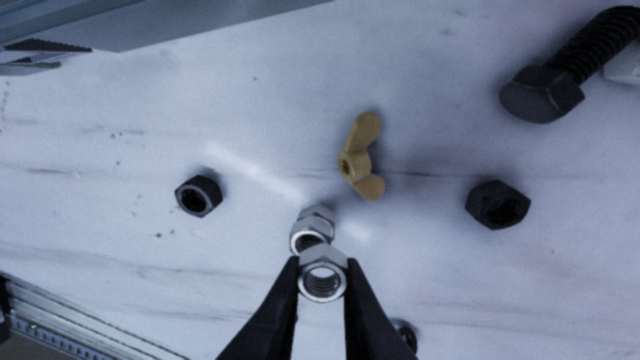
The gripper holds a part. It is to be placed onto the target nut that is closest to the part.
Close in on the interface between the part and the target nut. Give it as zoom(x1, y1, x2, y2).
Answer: zoom(260, 180, 390, 310)
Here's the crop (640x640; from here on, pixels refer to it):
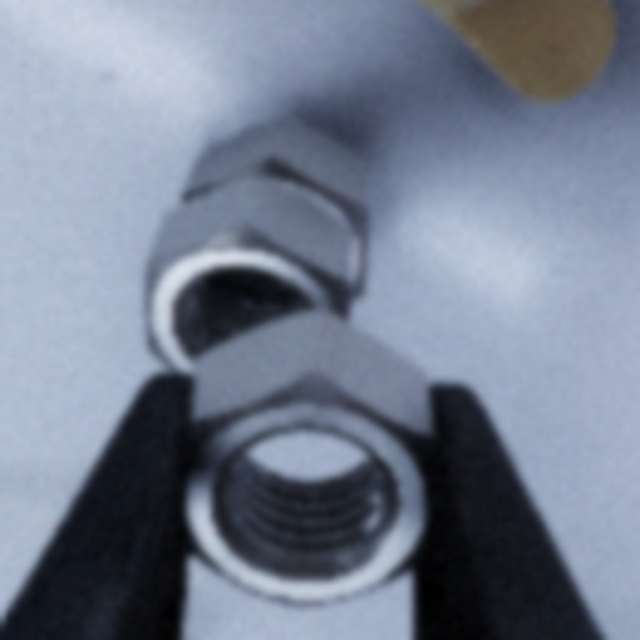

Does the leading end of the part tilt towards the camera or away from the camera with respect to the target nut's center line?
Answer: away

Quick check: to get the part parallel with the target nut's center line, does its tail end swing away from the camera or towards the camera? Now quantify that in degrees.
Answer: away, 7.7°

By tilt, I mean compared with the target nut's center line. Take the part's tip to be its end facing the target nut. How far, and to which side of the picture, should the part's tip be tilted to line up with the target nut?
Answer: 4.0° to the right

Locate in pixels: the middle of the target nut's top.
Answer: [242, 326]

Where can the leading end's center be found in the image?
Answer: [308, 414]

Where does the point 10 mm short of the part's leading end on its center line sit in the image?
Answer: [306, 488]

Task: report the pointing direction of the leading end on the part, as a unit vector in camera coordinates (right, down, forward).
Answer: [0.03, -0.29, 0.96]

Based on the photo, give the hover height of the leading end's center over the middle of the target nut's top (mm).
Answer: 12.3 mm

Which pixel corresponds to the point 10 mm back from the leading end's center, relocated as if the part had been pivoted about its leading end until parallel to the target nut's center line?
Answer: [296, 498]

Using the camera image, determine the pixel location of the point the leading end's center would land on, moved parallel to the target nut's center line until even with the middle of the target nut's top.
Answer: [319, 330]
